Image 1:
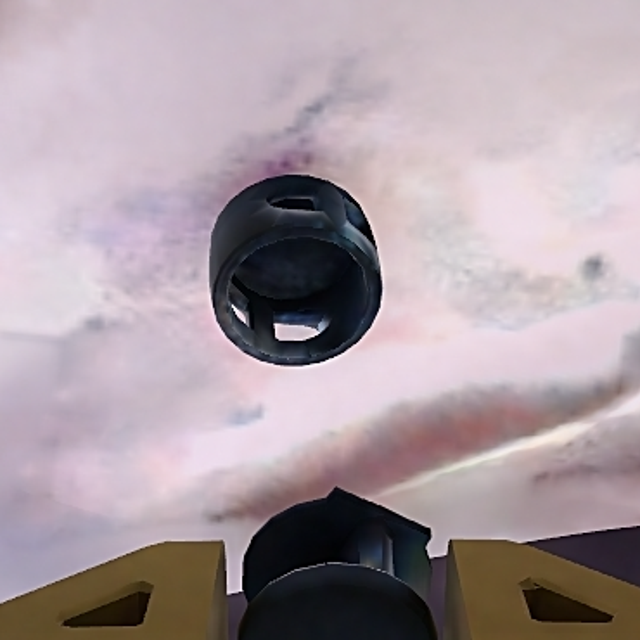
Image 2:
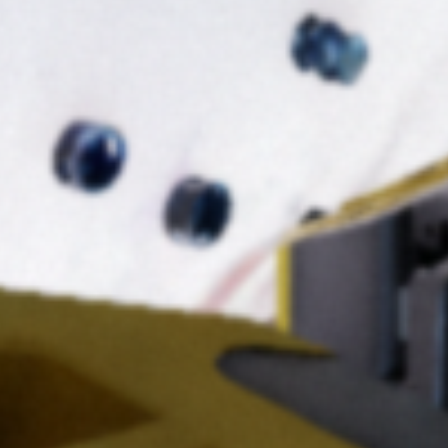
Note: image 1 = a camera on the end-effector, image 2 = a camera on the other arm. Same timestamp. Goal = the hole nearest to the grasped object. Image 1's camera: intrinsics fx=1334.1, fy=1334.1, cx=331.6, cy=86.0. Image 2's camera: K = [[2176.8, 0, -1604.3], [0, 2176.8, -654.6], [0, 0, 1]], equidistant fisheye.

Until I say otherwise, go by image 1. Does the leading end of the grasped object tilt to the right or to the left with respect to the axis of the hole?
right

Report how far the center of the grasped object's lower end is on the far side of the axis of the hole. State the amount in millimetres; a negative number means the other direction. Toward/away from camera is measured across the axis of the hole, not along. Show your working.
Image 1: leading end at (336, 569), hole at (298, 299)
Image 2: leading end at (310, 237), hole at (211, 216)
Let g be the gap along the axis, d the offset away from image 1's camera, and s the offset to the right in image 1
s ≈ 0.2 mm
In image 1 it looks 18.8 mm out along the axis: 0.57 g + 0.82 d = 18.8
In image 2 it looks -1.5 mm across the axis (down is positive): 0.8 d - 0.59 s = -1.5
Solving: g = 35.5 mm, d = -1.7 mm
Answer: -1.7
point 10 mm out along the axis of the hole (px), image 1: (307, 365)
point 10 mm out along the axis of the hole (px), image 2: (238, 224)
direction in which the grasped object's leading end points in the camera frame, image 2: [0.14, 0.15, 0.98]
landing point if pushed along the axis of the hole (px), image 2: (210, 209)
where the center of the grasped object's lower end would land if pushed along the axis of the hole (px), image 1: (298, 284)
